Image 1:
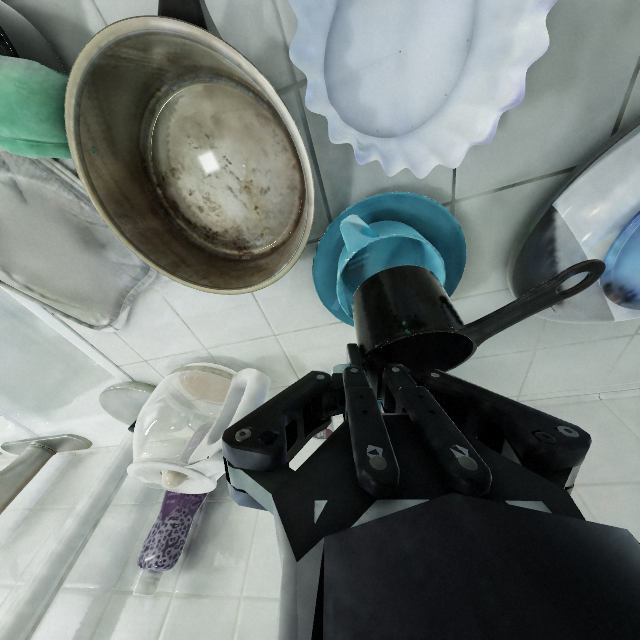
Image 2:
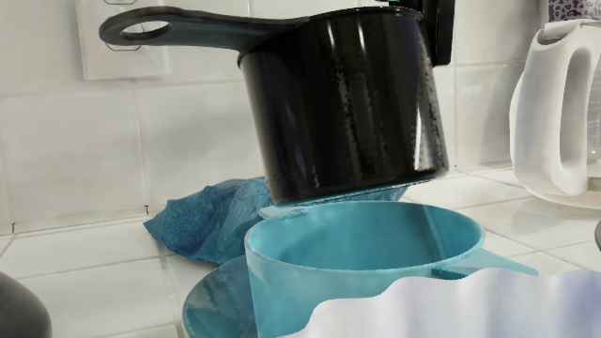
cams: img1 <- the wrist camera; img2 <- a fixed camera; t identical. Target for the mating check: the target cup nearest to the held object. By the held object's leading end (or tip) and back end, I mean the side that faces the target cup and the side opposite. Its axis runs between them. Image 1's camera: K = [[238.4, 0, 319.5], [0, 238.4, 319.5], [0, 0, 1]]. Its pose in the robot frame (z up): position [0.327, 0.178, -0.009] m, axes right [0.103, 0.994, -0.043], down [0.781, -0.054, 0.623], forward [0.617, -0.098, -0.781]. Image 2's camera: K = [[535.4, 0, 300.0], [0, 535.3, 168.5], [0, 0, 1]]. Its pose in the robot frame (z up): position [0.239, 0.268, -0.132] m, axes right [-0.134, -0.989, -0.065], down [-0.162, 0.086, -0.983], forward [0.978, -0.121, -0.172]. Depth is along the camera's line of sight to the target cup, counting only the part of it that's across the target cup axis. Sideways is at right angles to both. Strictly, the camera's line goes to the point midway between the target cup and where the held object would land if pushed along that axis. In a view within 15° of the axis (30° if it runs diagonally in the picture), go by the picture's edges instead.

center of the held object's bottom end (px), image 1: [393, 295]
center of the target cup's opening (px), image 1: [389, 287]
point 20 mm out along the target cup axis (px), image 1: [394, 300]
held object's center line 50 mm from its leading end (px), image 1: [410, 348]
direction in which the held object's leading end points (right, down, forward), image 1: [-0.07, -0.80, 0.59]
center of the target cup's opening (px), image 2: [361, 229]
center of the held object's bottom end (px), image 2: [360, 194]
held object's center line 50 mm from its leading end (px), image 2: [336, 71]
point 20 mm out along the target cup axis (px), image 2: [359, 180]
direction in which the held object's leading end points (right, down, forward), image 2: [0.18, 0.98, -0.08]
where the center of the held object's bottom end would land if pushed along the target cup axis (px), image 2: [362, 230]
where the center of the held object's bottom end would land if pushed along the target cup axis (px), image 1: [389, 286]
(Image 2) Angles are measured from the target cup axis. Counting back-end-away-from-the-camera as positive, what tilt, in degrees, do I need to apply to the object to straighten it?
-14 degrees
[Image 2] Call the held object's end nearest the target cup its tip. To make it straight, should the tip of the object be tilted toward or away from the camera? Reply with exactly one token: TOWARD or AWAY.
AWAY
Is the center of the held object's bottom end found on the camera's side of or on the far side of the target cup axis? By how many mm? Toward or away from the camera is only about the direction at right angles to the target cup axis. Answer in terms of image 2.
camera's side, 1.2 mm
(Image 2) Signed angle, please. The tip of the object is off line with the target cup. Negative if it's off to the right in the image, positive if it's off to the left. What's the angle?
-8°
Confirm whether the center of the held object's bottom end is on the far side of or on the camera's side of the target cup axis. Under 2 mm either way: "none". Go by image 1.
none
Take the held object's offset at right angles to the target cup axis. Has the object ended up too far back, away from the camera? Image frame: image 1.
No
